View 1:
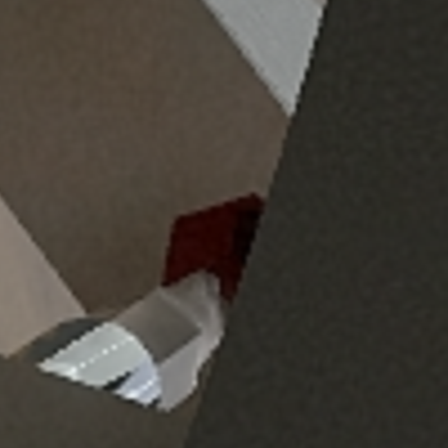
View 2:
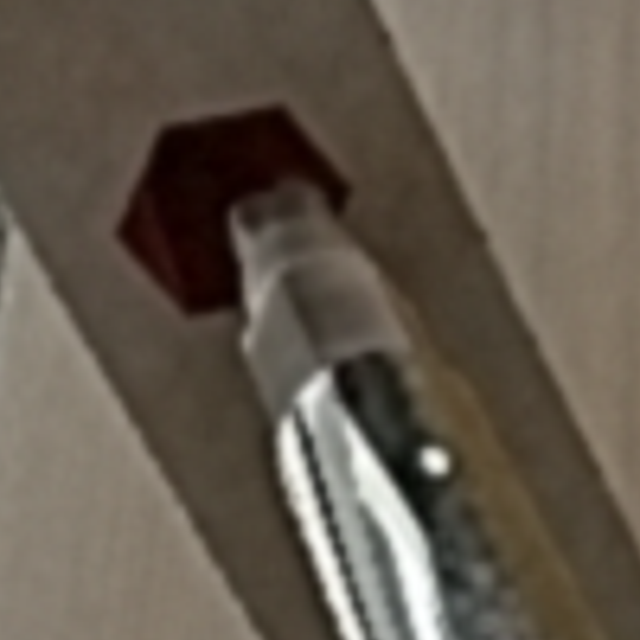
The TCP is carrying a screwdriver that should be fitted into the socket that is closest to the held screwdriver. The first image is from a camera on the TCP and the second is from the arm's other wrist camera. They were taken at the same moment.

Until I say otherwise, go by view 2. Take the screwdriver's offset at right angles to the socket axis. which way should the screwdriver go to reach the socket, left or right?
left
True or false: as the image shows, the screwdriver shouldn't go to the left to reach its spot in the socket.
False
